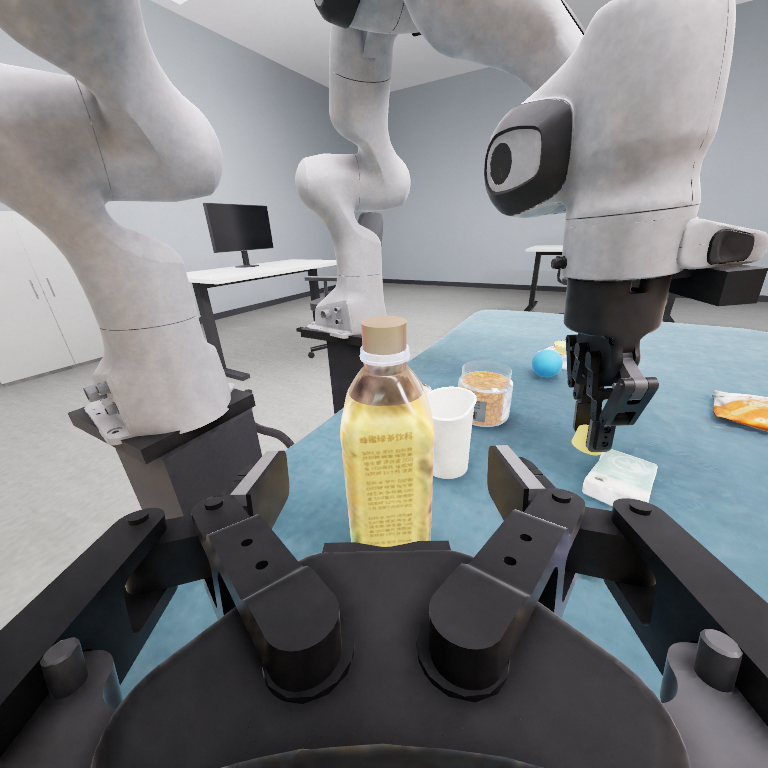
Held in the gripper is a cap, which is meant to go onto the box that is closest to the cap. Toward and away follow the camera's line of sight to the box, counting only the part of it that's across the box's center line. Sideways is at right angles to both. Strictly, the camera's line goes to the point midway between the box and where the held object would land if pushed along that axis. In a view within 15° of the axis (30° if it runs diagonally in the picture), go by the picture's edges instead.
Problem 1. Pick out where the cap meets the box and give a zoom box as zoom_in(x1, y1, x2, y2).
zoom_in(450, 350, 690, 590)
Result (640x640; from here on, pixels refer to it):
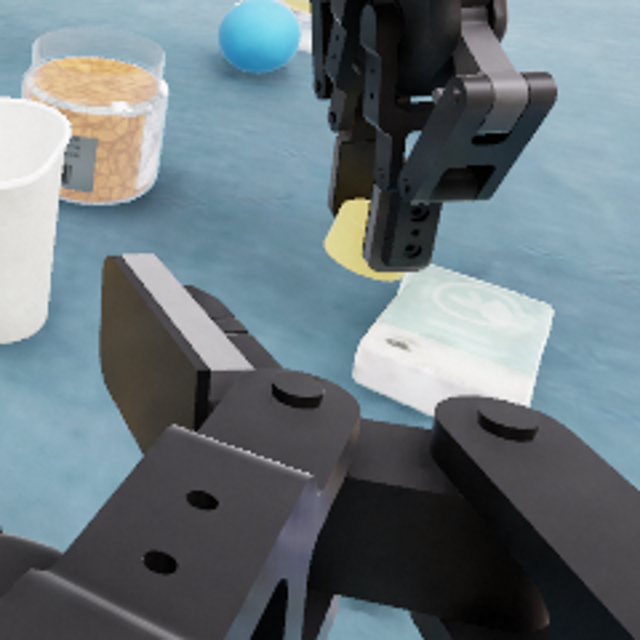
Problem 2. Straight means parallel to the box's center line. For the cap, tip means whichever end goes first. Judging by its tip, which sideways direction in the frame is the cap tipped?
Left
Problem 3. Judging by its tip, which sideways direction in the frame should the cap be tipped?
Right
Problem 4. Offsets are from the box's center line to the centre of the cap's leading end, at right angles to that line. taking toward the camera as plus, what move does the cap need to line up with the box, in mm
+11.9 mm
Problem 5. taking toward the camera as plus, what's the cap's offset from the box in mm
-11.9 mm
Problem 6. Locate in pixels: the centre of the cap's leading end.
(363, 258)
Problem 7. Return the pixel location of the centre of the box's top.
(462, 322)
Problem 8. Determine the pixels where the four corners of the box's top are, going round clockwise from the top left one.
(412, 255), (558, 304), (524, 406), (362, 341)
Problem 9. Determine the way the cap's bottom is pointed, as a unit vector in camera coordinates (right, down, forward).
[-0.14, 0.89, 0.43]
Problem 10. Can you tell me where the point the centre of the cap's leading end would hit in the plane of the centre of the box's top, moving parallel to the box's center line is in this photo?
(359, 273)
